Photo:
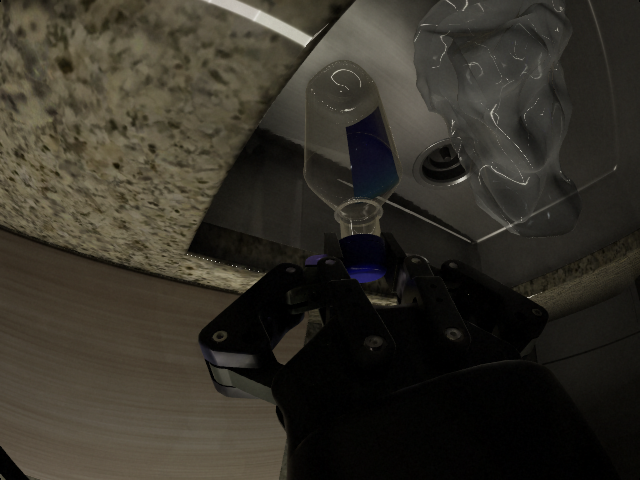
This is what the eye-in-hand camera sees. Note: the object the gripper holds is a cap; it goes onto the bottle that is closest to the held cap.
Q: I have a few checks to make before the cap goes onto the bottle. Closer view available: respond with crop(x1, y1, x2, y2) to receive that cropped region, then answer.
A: crop(320, 190, 420, 290)
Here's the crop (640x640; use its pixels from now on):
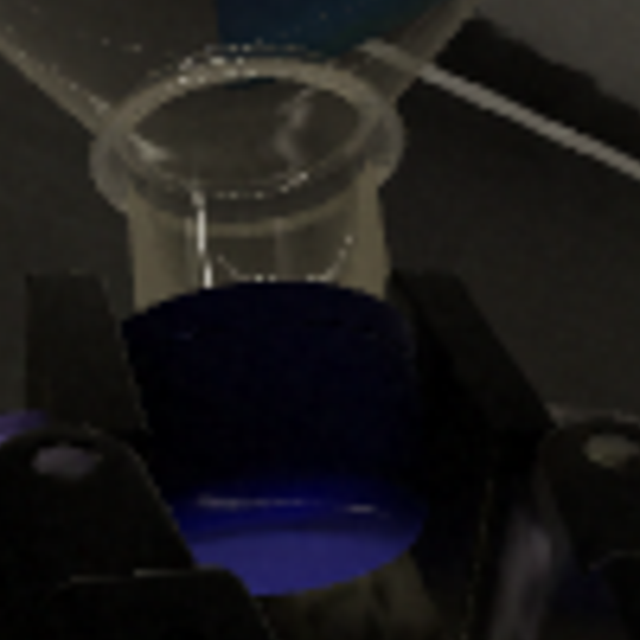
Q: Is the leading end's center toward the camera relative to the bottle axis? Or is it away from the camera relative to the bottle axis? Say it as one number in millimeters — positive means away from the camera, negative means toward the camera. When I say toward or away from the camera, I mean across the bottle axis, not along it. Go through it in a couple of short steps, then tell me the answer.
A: Leading end at (253, 353), bottle at (267, 336)
Gap along the axis ≈ 4.3 mm
Pushed straight on, it lands at (249, 312)
Its miss has a component of 25.5 px toward the camera
Scale that way ≈ 4.71 px/mm
Offset = 25.5 / 4.71 = 5.4 mm
=> -5.4
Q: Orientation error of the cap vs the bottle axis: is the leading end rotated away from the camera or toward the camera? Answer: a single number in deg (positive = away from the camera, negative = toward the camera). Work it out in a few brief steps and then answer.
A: If it were straight, the cap would be seen about 64° from end-on
It's seen about 65° from end-on
Its back end leans 65 - 64 = 1° away from the camera, so its leading end points toward the camera
=> -1
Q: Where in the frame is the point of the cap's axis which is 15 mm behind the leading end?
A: (267, 503)
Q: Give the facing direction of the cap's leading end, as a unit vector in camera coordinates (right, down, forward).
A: [-0.03, -0.89, 0.45]
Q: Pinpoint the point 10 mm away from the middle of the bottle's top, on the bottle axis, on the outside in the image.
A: (276, 431)
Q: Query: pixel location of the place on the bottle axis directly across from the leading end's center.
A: (271, 376)
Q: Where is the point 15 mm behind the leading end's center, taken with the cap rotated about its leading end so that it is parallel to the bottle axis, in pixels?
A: (267, 503)
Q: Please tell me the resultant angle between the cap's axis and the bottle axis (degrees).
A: 1°
